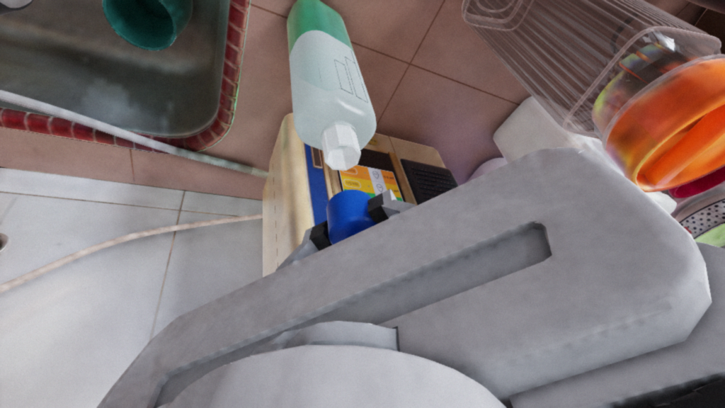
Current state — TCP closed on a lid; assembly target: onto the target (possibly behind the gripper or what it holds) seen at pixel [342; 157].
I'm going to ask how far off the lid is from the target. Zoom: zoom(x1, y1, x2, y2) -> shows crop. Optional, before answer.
zoom(280, 110, 440, 270)
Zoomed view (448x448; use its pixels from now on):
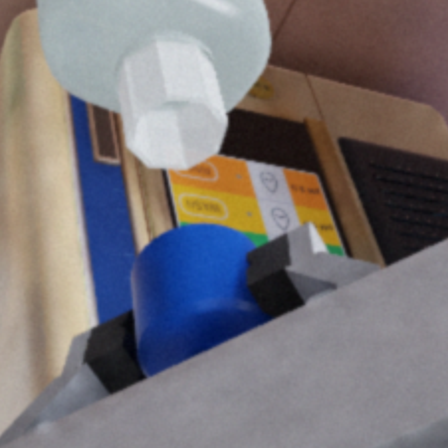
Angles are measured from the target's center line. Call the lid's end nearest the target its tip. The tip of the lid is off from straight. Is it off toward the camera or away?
away
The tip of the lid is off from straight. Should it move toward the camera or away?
toward
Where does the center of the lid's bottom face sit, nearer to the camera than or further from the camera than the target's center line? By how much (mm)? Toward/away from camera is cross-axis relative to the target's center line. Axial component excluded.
13 mm further
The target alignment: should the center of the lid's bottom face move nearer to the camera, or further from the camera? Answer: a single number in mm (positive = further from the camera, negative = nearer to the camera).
-13
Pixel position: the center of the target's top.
(177, 134)
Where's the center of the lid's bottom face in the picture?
(197, 272)
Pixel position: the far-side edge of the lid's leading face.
(206, 318)
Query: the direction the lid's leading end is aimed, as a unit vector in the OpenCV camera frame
[-0.14, -0.66, 0.74]
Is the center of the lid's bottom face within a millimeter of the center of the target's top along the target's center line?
no
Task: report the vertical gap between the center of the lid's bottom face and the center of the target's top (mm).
30
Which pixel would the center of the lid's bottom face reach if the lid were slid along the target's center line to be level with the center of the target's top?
(177, 174)
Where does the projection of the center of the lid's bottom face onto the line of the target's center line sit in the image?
(197, 233)
